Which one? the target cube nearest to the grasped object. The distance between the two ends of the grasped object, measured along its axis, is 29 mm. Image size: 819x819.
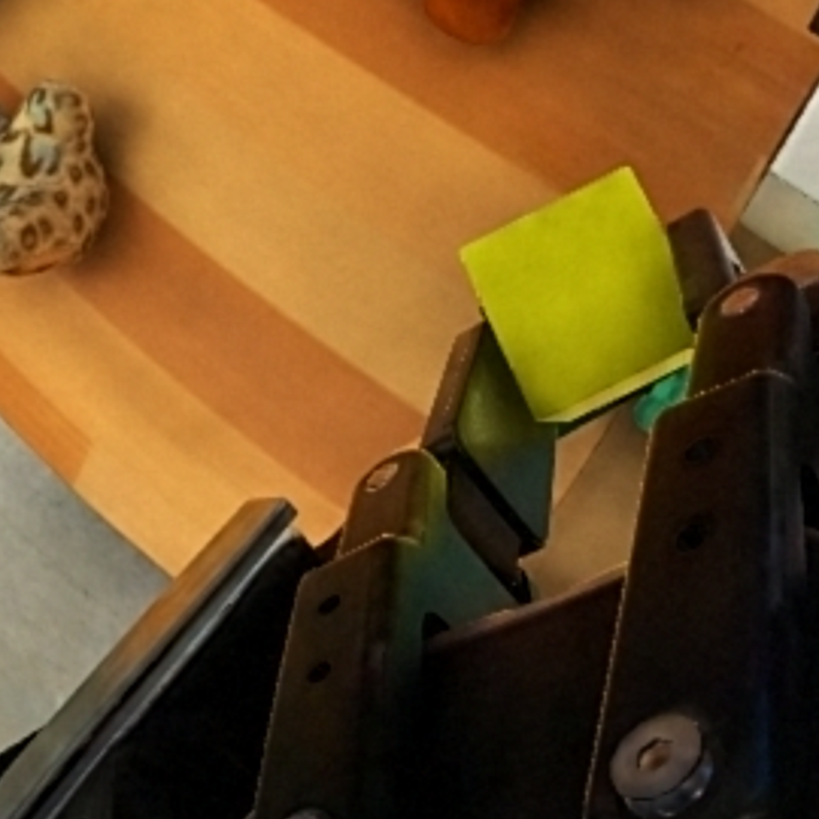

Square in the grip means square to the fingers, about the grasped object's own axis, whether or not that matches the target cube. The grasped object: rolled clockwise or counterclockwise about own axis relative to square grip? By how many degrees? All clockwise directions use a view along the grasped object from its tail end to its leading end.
0 degrees
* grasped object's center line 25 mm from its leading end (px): [586, 295]
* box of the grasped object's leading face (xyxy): [499, 209, 714, 422]
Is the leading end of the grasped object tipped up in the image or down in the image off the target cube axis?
down
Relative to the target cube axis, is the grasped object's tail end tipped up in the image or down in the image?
up
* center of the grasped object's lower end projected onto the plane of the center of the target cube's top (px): [606, 315]
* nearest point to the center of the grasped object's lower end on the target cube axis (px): [579, 338]
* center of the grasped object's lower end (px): [605, 315]
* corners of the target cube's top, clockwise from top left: [476, 307], [610, 230], [689, 366], [553, 443]
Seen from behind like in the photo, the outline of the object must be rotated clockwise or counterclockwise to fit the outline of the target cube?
counterclockwise
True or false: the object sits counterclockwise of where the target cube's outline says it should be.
False.
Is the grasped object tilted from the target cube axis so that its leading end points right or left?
right
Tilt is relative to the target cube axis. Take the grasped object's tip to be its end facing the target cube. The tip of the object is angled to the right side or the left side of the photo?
It is angled to the right side.
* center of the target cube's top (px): [582, 337]
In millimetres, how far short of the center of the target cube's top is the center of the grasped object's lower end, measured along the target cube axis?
Hard to tell when looking along the axis: roughly 0 to 12 mm. A side view would help.
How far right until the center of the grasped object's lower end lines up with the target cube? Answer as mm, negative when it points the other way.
-4.6
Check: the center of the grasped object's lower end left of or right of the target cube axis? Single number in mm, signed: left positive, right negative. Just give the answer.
-4.6
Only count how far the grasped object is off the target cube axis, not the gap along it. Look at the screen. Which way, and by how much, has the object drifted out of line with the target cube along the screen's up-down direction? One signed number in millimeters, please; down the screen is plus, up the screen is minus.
-4.2 mm
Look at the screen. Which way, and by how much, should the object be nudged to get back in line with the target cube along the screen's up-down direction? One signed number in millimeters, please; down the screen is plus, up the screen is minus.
+4.2 mm
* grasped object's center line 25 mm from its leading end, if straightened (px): [596, 315]
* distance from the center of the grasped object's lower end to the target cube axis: 6.2 mm
